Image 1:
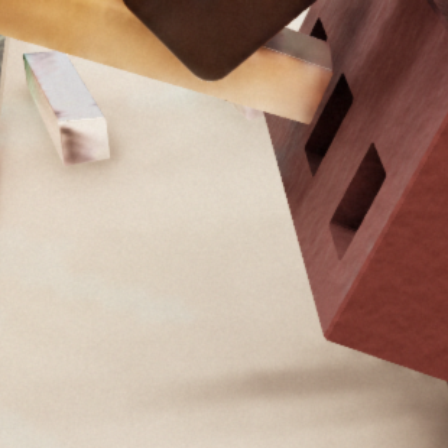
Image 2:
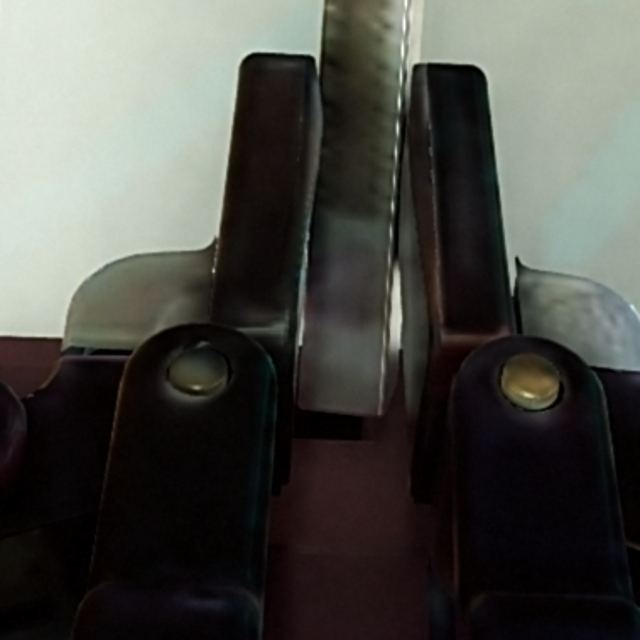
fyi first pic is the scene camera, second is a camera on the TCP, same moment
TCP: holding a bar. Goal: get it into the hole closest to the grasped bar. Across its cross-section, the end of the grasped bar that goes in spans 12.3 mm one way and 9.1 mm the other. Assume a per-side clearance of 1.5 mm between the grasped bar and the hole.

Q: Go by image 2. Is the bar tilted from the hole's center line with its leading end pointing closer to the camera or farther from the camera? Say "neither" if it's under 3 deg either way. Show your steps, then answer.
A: If it were straight, the bar would be seen about 65° from end-on
It's seen about 70° from end-on
Its tail end leans 70 - 65 = 5° farther from the camera, so its leading end points closer to the camera
=> Closer
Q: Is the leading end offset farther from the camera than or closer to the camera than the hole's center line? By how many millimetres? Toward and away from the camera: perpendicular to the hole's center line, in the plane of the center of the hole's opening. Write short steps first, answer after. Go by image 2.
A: Image 2: leading end at (348, 399), hole at (314, 406)
Image 1: leading end at (321, 84), hole at (328, 124)
Let g be the gap along the axis, d the offset away from image 2's camera, and s the offset to the right in image 2
s ≈ 3.5 mm
In image 2 it looks 0.9 mm out along the axis: 0.91 g + 0.42 d = 0.9
In image 1 it looks -5.7 mm across the axis (down is positive): 0.92 d - 0.39 s = -5.7
Solving: g = 3.2 mm, d = -4.7 mm
=> Closer, 4.7 mm
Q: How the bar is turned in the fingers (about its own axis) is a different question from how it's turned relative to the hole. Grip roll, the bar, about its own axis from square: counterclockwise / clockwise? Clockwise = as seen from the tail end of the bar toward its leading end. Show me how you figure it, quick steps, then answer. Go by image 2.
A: Across its leading end, its midline runs from (305, 394) to (390, 403)
Square in the fingers, that would run from (305, 396) to (391, 401)
So it's rolled about 10° clockwise
=> Clockwise
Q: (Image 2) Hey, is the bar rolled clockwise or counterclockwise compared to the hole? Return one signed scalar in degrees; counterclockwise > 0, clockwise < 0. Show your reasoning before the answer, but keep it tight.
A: Across its leading end, its midline runs from (305, 394) to (390, 403)
Matched to the hole, that would run from (305, 397) to (390, 400)
So it's rolled about 13° clockwise
=> -13
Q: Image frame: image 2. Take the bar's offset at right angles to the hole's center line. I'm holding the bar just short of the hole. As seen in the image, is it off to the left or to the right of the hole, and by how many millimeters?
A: To the right, 3.5 mm
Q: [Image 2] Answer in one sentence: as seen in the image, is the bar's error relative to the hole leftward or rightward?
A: Its error is rightward.
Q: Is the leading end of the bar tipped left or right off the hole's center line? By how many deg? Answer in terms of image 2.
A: 0 deg
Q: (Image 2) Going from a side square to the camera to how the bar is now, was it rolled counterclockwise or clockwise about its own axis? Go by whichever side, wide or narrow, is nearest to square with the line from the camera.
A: Clockwise
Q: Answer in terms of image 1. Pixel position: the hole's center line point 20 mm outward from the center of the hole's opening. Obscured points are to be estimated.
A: (218, 80)
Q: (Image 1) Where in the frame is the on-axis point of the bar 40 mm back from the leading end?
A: (87, 10)
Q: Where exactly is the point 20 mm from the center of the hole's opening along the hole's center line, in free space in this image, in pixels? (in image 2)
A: (327, 227)
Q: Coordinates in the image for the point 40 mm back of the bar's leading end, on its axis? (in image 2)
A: (373, 20)
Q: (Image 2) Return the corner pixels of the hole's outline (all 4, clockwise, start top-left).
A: (257, 374), (365, 377), (375, 441), (259, 437)
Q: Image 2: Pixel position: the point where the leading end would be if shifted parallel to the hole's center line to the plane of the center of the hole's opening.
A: (345, 428)
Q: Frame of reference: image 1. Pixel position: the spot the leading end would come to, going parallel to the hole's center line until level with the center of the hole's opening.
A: (338, 91)
